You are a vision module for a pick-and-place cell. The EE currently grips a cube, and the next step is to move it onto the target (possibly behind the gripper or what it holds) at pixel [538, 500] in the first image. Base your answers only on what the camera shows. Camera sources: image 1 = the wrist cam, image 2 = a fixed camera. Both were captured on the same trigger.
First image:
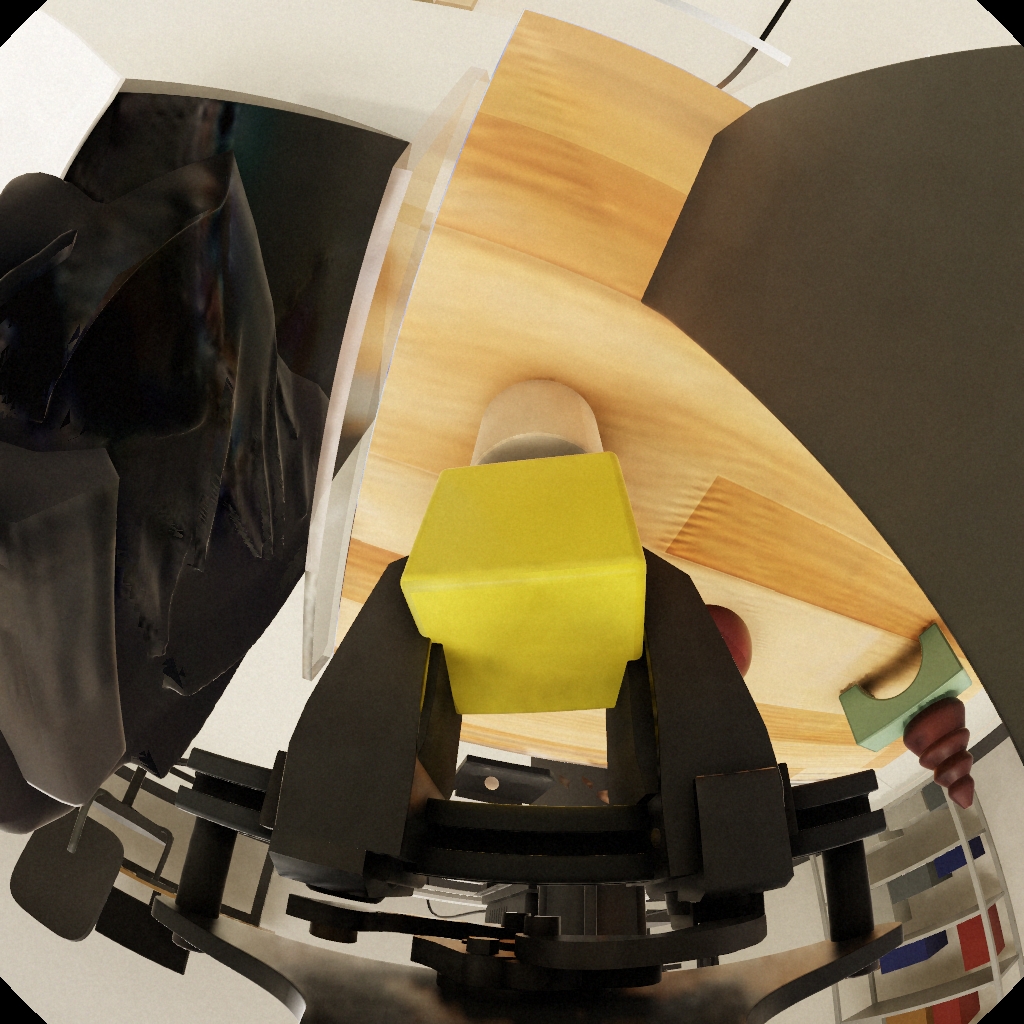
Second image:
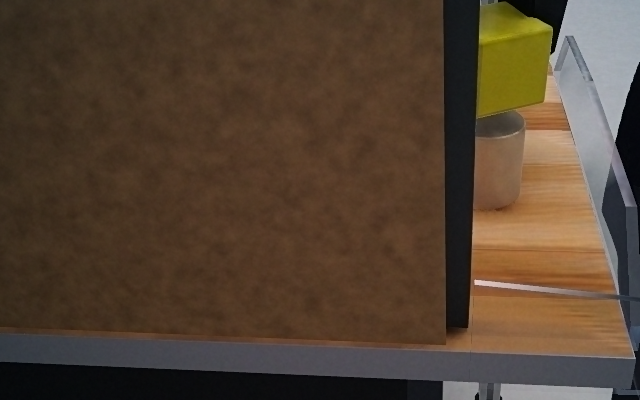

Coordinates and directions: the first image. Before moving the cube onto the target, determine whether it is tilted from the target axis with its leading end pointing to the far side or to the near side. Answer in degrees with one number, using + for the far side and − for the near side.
1
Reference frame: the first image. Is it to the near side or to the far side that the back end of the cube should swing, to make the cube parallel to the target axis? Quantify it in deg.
1° to the far side
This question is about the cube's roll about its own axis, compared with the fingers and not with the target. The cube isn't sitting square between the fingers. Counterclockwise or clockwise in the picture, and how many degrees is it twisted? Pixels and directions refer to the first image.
Counterclockwise, 8°
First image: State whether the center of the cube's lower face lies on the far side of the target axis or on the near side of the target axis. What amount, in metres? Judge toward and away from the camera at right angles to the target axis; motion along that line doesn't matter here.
0.0000 m
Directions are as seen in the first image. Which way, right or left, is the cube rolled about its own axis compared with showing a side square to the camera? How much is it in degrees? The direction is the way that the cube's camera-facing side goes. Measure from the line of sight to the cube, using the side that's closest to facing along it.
8° left
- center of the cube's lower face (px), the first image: [537, 530]
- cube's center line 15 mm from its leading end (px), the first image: [536, 588]
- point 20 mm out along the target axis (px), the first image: [537, 570]
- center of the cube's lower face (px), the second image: [487, 95]
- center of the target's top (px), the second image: [485, 120]
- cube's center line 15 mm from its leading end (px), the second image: [490, 56]
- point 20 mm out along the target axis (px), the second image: [488, 68]
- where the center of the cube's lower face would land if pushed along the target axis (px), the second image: [485, 119]
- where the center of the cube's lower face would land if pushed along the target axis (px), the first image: [538, 500]
